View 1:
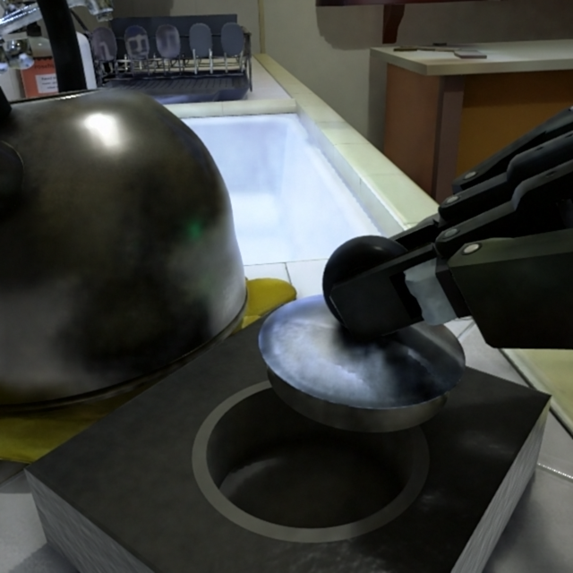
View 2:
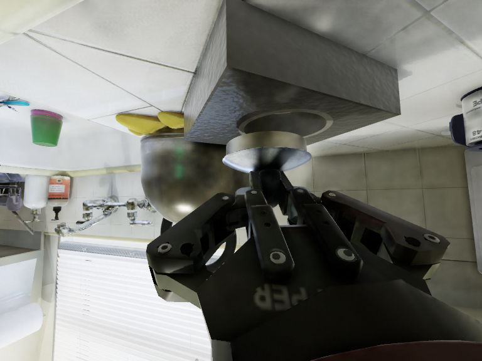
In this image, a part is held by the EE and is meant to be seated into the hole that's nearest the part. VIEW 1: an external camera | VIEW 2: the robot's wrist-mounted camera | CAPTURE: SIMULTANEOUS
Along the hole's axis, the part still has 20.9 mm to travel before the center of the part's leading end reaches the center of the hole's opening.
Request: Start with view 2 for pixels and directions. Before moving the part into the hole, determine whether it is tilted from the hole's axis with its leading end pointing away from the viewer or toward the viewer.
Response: away

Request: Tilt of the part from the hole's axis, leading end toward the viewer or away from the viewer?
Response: away

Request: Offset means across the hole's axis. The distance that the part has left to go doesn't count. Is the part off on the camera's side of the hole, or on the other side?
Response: the camera's side

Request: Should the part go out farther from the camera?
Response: Yes

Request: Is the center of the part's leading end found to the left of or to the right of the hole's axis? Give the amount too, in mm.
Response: 16.8 mm left

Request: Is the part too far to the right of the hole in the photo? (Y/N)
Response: N

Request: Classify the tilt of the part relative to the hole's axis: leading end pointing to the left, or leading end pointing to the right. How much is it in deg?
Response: 1 deg left
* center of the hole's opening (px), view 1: [309, 443]
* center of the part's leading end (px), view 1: [357, 370]
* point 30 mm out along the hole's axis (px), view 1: [308, 376]
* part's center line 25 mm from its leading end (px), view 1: [364, 312]
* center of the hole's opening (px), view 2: [283, 128]
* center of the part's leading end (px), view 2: [265, 146]
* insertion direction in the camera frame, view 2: [-0.02, -1.00, 0.08]
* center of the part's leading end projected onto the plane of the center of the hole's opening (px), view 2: [264, 123]
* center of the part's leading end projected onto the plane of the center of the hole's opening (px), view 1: [355, 414]

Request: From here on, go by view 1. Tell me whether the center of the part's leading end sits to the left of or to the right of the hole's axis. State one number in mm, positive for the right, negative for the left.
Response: 17.4

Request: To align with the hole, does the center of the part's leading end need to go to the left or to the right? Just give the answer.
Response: left
